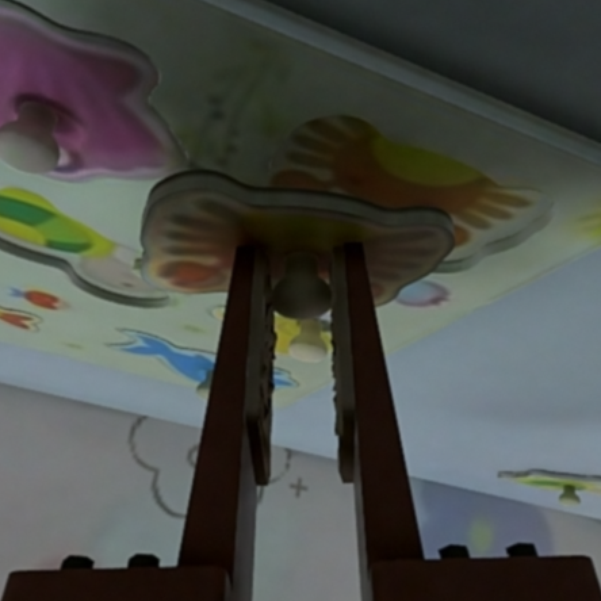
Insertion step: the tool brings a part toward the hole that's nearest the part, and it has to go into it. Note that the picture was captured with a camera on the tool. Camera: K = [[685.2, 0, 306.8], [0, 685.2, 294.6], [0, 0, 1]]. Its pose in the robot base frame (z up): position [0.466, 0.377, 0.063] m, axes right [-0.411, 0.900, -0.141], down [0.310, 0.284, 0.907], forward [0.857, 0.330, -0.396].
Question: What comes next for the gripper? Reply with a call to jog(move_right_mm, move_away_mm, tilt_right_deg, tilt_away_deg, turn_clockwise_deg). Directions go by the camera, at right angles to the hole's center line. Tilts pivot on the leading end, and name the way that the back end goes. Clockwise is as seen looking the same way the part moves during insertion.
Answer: jog(20.8, 4.4, -9, 0, 6)
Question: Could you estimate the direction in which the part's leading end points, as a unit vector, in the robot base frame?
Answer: [0.06, -0.15, -0.99]
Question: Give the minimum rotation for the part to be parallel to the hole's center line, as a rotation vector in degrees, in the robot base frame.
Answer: [9, 4, 0]
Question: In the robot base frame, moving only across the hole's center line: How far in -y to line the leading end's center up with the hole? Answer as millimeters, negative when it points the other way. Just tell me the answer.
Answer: -20.8
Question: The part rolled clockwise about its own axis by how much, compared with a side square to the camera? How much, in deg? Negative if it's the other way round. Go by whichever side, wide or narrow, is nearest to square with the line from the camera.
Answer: +18
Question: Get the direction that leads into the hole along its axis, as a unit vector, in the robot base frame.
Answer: [0.00, 0.00, -1.00]
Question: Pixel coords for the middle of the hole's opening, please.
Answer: (396, 209)
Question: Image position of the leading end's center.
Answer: (290, 245)
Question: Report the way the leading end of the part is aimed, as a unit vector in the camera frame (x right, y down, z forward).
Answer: [-0.02, -0.92, 0.39]
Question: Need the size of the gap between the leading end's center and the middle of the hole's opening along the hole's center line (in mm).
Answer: 14.3 mm
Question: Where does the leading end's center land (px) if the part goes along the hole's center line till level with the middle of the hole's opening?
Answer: (301, 185)
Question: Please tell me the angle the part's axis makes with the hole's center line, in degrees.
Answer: 9°
